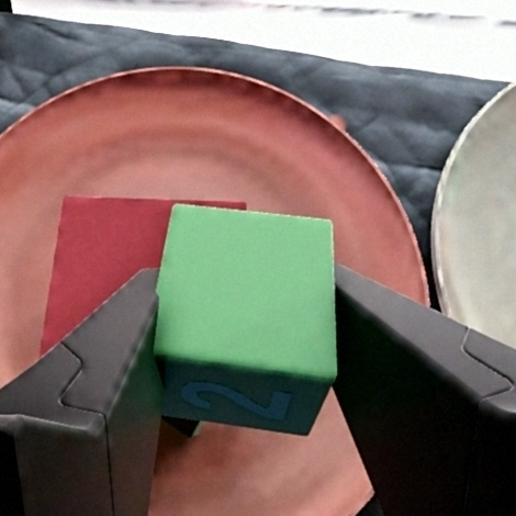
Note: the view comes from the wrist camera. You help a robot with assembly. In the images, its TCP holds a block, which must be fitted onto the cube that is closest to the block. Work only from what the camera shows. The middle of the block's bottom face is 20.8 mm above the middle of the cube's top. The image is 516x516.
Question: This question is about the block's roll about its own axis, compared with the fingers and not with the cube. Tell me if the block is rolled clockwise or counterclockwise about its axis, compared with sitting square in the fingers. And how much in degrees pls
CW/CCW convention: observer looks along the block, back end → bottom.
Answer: 10.2° clockwise

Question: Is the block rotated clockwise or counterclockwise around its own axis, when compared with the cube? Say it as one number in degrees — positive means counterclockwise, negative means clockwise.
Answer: -3.9

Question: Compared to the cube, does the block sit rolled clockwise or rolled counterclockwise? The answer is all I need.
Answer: clockwise

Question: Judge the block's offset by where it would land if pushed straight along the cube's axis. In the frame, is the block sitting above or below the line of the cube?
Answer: Below

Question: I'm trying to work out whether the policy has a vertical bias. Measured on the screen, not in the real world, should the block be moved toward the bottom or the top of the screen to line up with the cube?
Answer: Top

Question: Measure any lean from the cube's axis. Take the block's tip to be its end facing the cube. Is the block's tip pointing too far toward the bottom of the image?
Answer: Yes

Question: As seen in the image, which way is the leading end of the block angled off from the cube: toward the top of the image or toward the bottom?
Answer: bottom
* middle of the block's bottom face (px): (237, 352)
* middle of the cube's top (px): (144, 291)
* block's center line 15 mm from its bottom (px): (241, 318)
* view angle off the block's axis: 23.7°
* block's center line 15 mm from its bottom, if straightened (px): (237, 343)
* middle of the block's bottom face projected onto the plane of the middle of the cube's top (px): (236, 361)
